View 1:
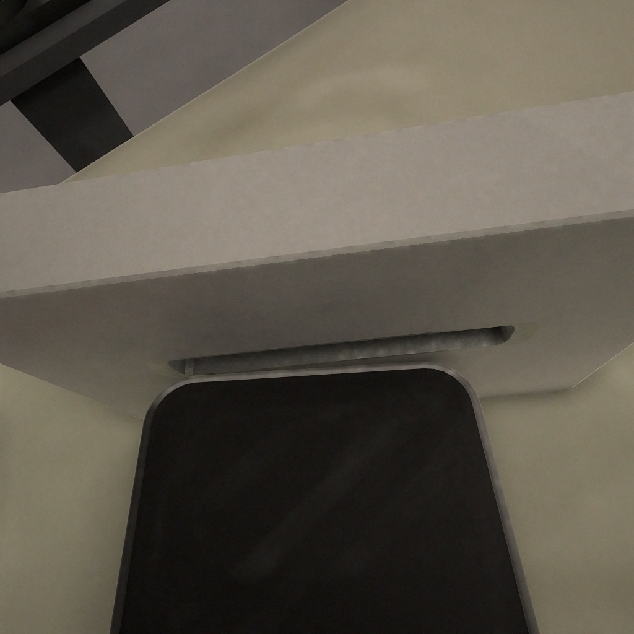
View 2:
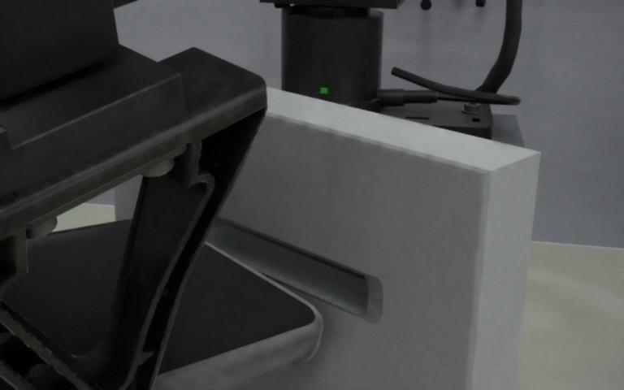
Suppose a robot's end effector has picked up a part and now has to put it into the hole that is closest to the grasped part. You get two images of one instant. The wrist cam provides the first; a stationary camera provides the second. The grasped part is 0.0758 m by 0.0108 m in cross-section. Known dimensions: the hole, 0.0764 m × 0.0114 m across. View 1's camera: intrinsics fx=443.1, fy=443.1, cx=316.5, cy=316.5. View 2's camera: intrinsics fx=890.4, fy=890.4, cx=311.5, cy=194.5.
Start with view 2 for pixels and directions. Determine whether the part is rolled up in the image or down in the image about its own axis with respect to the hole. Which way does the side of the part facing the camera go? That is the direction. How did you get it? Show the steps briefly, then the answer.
Across its leading end, its midline runs from (238, 292) to (244, 260)
Matched to the hole, that would run from (239, 293) to (242, 259)
So it's rolled about 7° down in the image
Answer: Down
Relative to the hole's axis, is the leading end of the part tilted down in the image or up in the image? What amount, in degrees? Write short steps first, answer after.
Leading end at (241, 276)
50 mm back along its center line: (92, 314)
If it were straight, that would be at (90, 336)
The difference has a component of 19.0 px up in the image
At about 4.08 px/mm, that's 19.0 / 4.08 = 4.7 mm
Its rear end leans asin(4.7 / 50) = 5° that way, so its leading end points down in the image
Answer: 5 deg down
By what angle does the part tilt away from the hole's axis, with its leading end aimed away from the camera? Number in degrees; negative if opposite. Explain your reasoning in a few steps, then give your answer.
If it were straight, the part would be seen about 53° from end-on
It's seen about 48° from end-on
Its rear end leans 53 - 48 = 5° toward the camera, so its leading end points away from the camera
Answer: 5
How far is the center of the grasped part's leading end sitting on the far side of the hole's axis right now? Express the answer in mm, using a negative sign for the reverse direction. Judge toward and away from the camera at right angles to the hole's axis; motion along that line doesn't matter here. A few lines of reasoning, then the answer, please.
View 2: leading end at (241, 276), hole at (262, 254)
View 1: leading end at (310, 373), hole at (335, 352)
Let g be the gap along the axis, d the offset away from view 2's camera, and s the offset downward in view 2
s ≈ 3.6 mm
In view 2 it looks 7.9 mm out along the axis: 0.78 g + 0.63 d - 0.01 s = 7.9
In view 1 it looks -6.4 mm across the axis (right is positive): -0.8 d + 0.6 s = -6.4
Solving: g = 1.5 mm, d = 10.7 mm
Answer: 10.7
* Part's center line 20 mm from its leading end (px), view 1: (314, 457)
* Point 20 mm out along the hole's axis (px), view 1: (341, 444)
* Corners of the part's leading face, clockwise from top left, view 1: (173, 373), (445, 356), (436, 374), (185, 390)
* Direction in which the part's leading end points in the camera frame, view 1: [-0.05, -0.85, 0.53]
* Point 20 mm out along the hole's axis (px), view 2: (207, 275)
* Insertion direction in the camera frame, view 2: [0.69, -0.23, 0.69]
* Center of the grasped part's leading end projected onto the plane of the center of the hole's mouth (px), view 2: (245, 275)
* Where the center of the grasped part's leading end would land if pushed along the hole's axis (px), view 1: (309, 367)
